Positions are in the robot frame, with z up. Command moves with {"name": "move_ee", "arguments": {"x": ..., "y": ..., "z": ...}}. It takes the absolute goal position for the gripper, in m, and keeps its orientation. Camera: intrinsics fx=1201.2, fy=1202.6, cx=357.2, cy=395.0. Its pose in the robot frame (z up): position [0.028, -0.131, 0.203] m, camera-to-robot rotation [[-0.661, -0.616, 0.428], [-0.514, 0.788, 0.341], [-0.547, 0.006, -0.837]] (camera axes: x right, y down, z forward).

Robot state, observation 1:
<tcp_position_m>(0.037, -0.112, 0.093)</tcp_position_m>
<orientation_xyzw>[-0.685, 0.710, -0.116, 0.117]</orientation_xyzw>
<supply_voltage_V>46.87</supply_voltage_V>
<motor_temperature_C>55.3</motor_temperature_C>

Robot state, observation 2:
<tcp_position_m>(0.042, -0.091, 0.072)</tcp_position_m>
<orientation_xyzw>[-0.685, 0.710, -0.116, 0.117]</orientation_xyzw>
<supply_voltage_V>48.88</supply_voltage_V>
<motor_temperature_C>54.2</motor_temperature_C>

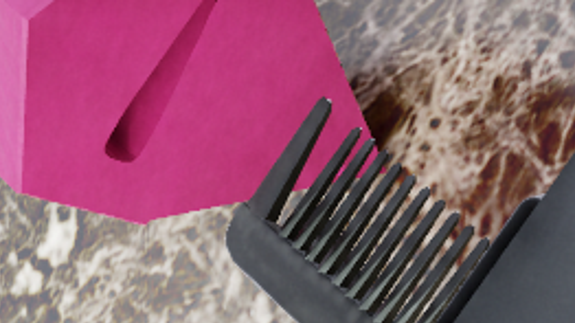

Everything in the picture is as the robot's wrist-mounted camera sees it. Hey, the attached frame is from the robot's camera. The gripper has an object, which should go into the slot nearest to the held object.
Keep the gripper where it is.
{"name": "move_ee", "arguments": {"x": 0.042, "y": -0.091, "z": 0.072}}

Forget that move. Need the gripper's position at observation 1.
(0.037, -0.112, 0.093)

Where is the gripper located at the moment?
(0.042, -0.091, 0.072)

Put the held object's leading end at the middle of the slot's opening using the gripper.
{"name": "move_ee", "arguments": {"x": 0.071, "y": -0.090, "z": 0.068}}
